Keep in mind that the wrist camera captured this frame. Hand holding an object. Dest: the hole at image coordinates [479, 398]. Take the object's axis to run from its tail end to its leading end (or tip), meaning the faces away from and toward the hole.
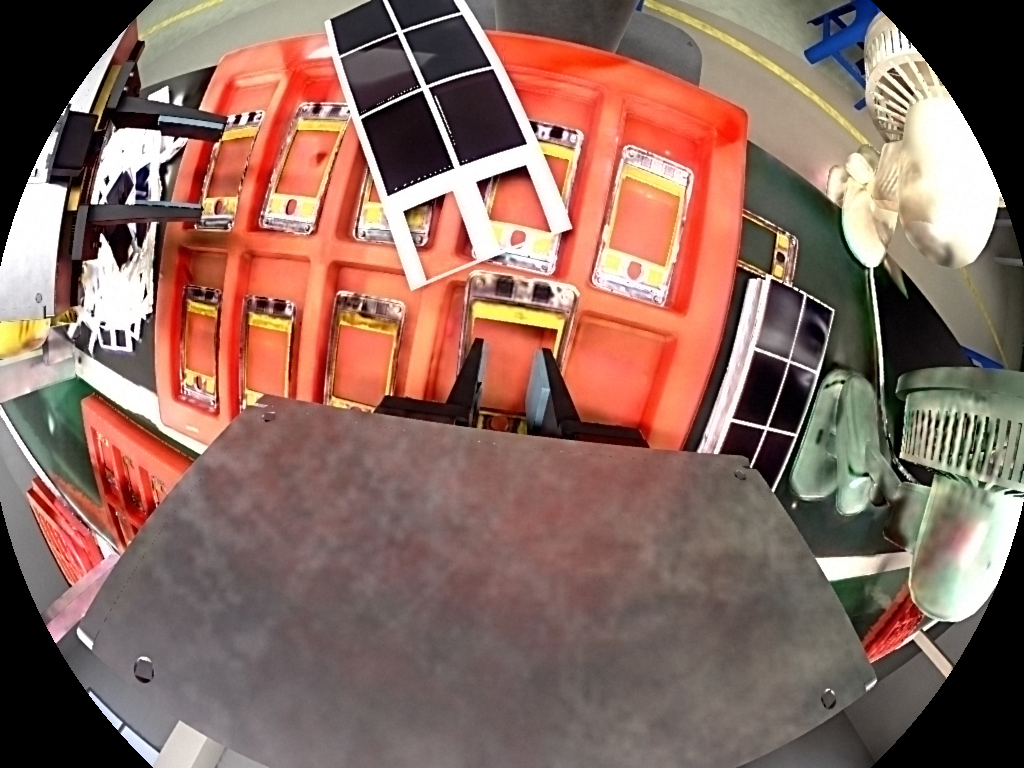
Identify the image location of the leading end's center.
(508, 372)

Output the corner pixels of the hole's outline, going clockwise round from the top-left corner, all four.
(445, 277), (559, 301), (510, 500), (413, 480)

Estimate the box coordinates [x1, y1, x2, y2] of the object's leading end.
[451, 267, 580, 452]

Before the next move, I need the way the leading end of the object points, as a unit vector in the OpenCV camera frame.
[0.00, -0.51, 0.86]

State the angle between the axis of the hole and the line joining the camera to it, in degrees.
17

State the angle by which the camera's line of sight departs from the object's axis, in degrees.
29

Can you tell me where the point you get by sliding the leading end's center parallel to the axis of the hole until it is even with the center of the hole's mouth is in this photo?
(508, 361)

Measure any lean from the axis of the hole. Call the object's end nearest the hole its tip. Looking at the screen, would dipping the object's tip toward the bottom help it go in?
Yes

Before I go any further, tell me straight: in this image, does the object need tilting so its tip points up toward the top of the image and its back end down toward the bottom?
No

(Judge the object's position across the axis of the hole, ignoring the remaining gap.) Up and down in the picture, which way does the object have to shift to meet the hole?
Down

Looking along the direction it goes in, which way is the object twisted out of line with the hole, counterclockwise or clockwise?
It's twisted 3° counterclockwise out of line.

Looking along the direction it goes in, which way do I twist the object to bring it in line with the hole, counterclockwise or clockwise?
Twist it 3° clockwise.

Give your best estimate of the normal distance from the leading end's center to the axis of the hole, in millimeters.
28
